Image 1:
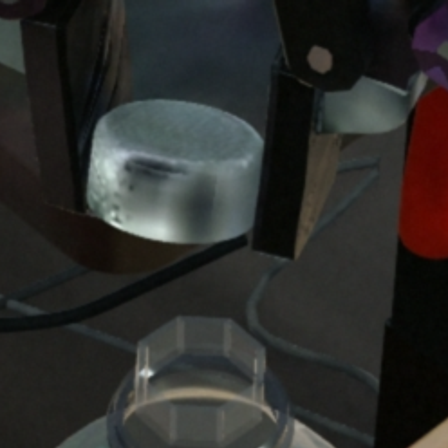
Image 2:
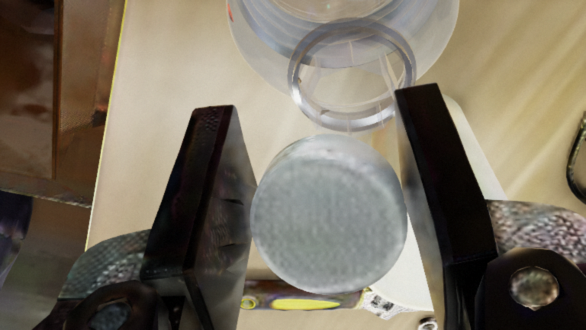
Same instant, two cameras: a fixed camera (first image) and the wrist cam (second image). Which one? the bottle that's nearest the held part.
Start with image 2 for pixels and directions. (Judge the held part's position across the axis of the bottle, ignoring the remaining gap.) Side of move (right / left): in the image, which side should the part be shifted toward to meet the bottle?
Right

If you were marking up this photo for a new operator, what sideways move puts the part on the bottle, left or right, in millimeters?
Right, 5.6 mm

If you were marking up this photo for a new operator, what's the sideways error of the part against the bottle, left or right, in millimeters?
Left, 5.6 mm

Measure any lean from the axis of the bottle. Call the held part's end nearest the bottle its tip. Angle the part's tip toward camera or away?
toward

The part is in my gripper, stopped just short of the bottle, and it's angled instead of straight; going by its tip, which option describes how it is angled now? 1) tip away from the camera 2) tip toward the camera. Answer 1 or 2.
1

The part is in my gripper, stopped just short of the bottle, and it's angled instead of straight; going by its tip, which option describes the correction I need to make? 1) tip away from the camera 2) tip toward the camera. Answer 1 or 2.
2

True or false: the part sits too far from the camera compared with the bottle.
False

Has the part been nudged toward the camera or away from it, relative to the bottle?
Toward it

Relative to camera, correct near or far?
Far
